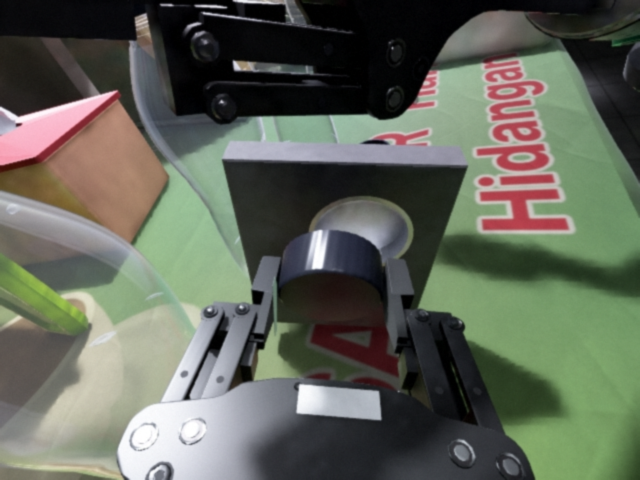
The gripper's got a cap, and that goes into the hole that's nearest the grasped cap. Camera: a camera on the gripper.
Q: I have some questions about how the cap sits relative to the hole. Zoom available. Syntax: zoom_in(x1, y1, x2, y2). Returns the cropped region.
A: zoom_in(240, 100, 480, 340)
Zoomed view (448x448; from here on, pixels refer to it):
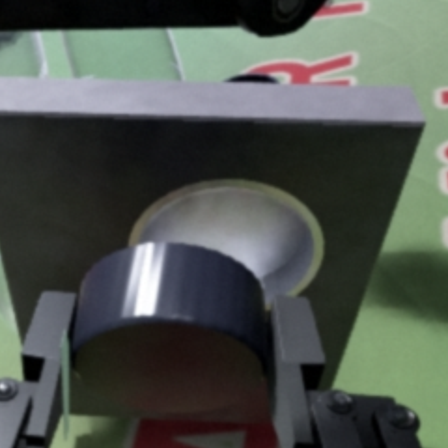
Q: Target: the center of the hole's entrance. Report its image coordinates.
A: (224, 255)
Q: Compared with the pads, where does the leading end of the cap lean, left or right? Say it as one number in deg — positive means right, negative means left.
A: 0
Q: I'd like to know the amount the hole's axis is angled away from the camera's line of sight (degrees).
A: 45 deg
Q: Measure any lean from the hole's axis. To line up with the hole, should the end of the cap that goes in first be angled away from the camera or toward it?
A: away
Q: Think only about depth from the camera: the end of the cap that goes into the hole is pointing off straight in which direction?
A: Toward the camera
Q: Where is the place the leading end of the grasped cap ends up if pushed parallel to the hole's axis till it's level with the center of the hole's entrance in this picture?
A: (174, 221)
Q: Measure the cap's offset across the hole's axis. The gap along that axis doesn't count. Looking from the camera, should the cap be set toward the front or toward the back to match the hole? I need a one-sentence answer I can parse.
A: It should be set toward the back.
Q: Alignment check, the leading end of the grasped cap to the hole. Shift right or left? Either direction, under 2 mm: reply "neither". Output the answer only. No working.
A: right
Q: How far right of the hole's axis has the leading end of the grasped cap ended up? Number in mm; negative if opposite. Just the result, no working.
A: -12.5
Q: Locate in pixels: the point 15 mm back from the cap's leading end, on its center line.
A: (168, 360)
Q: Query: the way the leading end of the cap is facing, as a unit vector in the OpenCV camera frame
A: [0.07, -0.79, 0.61]
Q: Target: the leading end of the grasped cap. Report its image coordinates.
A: (171, 300)
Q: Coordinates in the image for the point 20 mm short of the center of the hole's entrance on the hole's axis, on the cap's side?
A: (226, 315)
